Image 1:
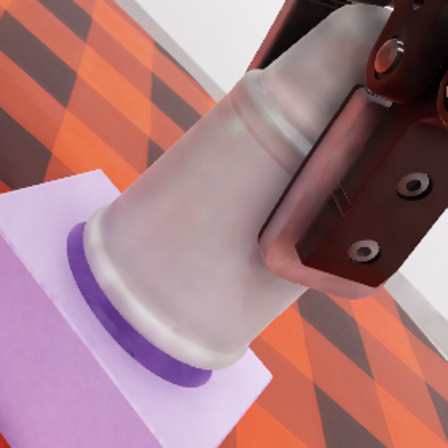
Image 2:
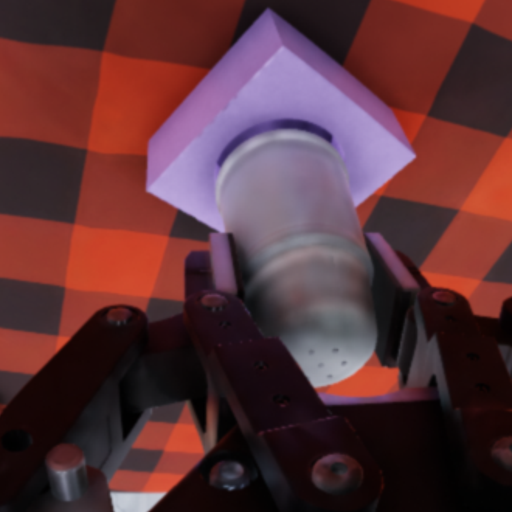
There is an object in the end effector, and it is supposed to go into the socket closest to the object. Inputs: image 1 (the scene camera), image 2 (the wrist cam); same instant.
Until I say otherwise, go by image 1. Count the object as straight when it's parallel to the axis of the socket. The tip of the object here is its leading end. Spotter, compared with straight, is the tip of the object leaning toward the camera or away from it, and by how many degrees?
Away from the camera, 4°
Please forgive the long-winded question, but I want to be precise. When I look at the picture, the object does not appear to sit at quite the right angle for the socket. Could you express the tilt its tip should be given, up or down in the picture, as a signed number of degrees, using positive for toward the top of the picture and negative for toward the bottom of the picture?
+4°
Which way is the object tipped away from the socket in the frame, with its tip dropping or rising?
dropping
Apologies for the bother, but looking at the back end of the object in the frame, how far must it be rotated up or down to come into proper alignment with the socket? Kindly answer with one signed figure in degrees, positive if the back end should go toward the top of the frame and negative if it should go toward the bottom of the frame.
-4°
